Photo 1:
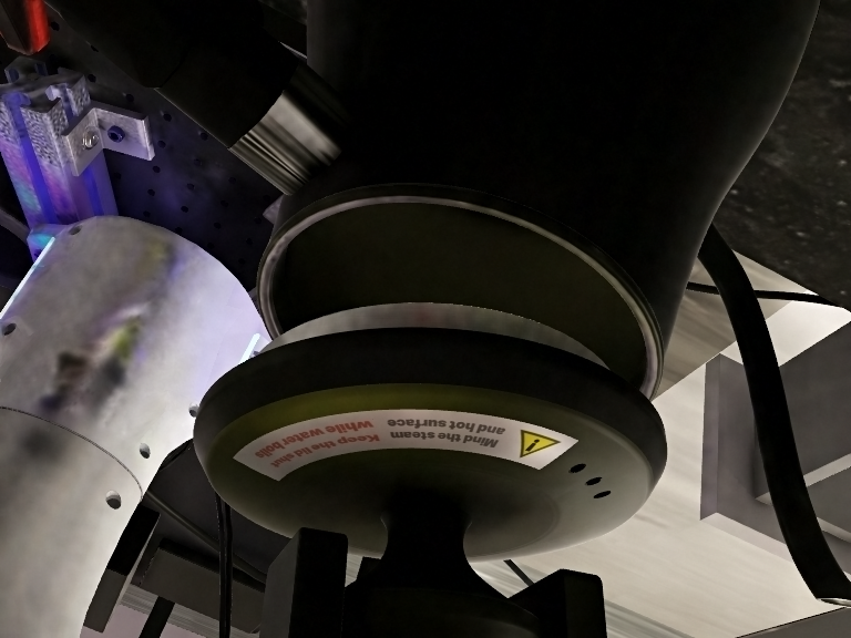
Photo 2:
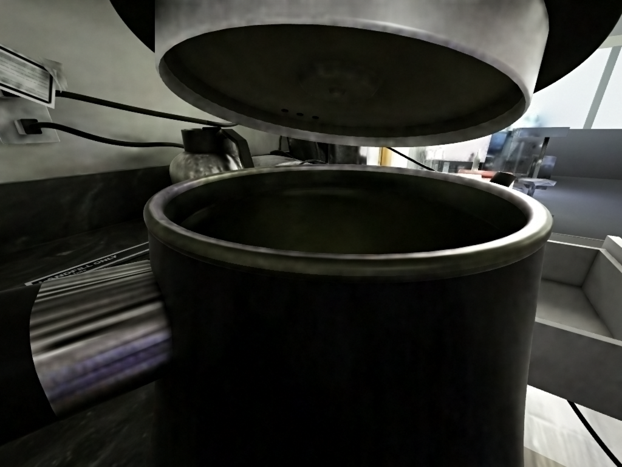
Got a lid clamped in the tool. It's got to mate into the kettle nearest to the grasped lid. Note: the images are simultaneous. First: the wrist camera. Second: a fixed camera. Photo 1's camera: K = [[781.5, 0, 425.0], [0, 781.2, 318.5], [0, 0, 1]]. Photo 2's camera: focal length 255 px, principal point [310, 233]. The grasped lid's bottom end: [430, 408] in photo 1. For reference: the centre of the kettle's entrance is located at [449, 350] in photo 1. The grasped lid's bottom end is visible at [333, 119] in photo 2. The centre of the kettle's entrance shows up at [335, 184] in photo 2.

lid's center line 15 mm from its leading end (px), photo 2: [343, 45]
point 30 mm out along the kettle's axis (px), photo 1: [409, 482]
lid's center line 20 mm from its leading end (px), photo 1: [426, 512]
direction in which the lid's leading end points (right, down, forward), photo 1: [0.04, -0.83, 0.56]
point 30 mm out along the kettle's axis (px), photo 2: [340, 36]

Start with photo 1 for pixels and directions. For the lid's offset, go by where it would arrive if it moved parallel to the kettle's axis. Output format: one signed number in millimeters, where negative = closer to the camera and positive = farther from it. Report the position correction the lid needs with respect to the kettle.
0.8

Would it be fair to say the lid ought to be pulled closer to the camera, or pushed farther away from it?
pushed
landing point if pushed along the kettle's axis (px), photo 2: [331, 184]

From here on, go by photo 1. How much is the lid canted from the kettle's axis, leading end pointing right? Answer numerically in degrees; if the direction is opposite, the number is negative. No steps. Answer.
-12.7

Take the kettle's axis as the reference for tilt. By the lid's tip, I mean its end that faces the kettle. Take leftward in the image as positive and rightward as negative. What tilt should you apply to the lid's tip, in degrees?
-12.7°
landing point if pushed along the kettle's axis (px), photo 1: [449, 347]
